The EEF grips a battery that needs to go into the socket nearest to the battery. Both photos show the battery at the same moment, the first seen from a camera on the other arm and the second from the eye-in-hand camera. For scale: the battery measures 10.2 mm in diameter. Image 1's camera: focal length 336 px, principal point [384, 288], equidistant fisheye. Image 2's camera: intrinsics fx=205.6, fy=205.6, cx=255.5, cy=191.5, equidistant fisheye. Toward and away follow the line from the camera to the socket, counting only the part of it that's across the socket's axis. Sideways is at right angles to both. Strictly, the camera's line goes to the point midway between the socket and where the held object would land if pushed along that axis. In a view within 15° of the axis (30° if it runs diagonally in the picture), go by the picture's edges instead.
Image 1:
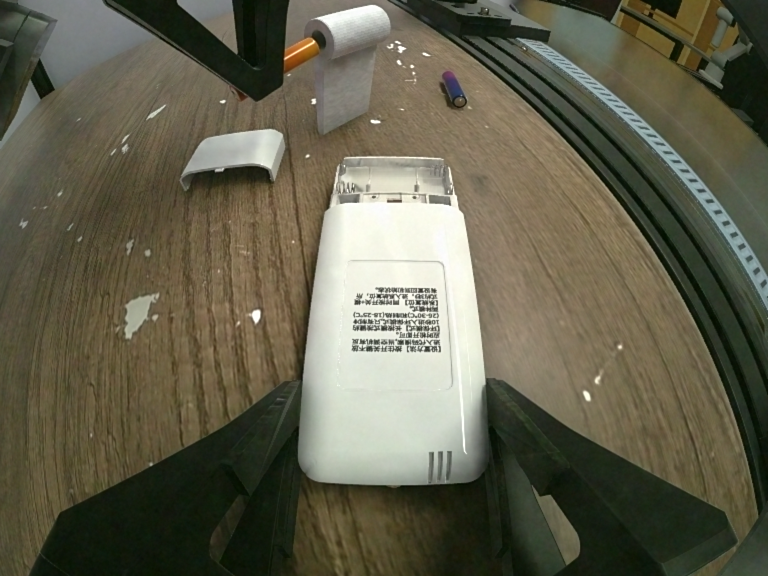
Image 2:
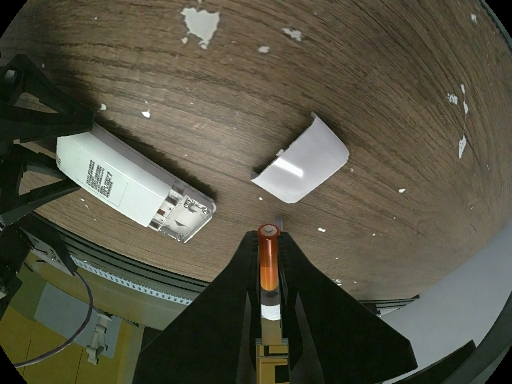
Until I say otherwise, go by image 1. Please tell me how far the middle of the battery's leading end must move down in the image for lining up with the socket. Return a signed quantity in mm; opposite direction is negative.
-2
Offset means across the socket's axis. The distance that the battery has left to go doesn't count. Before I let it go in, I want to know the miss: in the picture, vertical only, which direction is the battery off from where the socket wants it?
Down
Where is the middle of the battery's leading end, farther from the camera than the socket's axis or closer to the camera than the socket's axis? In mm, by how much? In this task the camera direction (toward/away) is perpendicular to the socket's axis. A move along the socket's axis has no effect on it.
0 mm
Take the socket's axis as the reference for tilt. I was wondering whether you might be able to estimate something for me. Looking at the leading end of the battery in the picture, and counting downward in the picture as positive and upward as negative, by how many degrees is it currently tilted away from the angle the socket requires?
-8°
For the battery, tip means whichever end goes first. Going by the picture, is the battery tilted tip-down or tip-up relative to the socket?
tip-up
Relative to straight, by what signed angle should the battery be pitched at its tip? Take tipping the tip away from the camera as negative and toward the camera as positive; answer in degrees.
-8°
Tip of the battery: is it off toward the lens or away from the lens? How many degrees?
Toward the lens, 8°
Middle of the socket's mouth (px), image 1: [318, 40]
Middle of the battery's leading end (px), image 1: [313, 46]
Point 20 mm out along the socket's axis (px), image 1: [283, 53]
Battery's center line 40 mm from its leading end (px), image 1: [241, 89]
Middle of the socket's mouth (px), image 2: [270, 288]
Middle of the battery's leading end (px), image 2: [269, 284]
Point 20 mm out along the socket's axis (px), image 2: [268, 275]
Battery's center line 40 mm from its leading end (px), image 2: [268, 235]
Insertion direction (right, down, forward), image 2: [0.13, 0.74, 0.66]
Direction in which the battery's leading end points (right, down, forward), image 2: [0.05, 0.86, 0.51]
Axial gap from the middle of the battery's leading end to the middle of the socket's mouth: 3 mm
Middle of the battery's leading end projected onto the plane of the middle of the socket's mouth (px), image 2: [269, 286]
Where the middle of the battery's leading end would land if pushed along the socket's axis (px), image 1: [319, 44]
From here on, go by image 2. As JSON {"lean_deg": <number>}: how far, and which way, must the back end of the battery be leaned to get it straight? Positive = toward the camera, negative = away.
{"lean_deg": 10}
